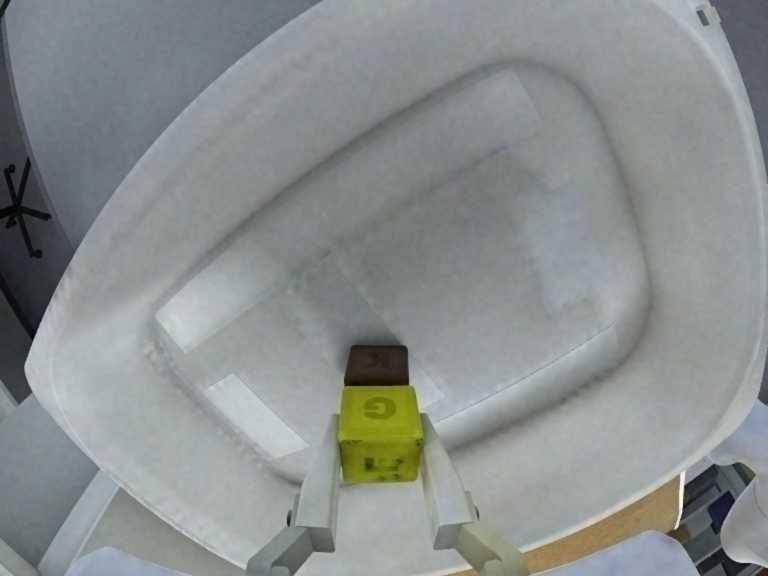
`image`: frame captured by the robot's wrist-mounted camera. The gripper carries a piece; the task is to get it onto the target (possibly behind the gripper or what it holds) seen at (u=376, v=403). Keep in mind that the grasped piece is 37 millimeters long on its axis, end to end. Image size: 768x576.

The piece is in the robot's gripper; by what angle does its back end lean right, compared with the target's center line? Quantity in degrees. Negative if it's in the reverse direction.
4.1

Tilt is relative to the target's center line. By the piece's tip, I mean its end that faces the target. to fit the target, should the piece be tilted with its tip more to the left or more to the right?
right

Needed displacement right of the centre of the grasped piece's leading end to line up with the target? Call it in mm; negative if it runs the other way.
-1

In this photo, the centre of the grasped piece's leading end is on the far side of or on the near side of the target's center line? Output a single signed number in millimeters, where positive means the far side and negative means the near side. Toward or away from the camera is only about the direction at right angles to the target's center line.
-8

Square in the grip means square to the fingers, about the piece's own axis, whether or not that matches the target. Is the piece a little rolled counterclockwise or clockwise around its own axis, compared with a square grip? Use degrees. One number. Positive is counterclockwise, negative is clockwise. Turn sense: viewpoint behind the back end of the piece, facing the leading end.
0.7

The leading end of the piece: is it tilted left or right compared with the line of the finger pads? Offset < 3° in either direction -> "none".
none
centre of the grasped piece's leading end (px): (378, 409)
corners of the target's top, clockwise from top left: (344, 379), (408, 381), (406, 424), (348, 423)
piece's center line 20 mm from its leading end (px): (379, 437)
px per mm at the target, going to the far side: 1.2
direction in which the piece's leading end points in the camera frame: [-0.04, -0.39, 0.92]
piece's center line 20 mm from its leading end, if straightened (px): (376, 437)
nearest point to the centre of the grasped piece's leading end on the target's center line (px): (375, 419)
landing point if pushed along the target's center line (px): (379, 394)
